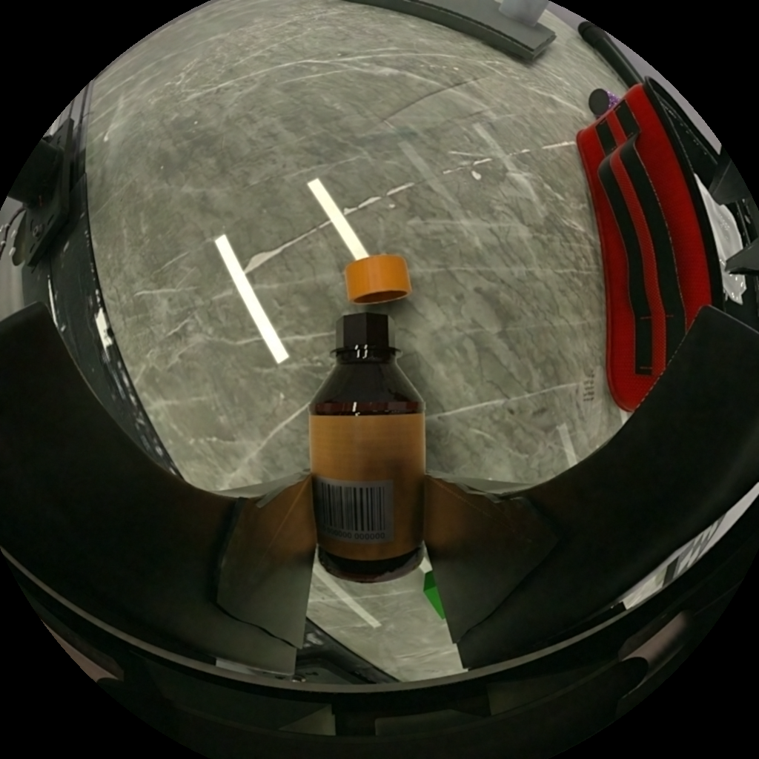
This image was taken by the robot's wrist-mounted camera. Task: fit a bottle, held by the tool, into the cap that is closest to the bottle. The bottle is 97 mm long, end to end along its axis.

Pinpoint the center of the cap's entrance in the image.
(380, 297)
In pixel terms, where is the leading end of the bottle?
(365, 320)
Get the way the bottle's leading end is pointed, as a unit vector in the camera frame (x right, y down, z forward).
[-0.02, -0.99, 0.10]
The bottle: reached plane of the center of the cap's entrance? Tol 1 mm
no
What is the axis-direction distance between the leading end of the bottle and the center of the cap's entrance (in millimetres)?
10.9
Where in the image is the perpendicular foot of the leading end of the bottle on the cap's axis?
(384, 321)
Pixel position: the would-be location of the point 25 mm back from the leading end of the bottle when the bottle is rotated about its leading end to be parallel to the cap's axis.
(375, 383)
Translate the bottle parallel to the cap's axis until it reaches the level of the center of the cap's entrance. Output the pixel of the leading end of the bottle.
(361, 294)
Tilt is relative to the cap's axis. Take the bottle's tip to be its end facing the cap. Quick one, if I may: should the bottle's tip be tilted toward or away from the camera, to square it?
Toward
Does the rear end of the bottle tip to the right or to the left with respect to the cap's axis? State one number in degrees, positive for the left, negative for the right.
7
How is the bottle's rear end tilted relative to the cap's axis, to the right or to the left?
left
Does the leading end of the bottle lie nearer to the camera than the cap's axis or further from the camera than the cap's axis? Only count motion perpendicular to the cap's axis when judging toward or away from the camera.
nearer
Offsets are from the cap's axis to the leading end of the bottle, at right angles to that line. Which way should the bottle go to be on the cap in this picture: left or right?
right
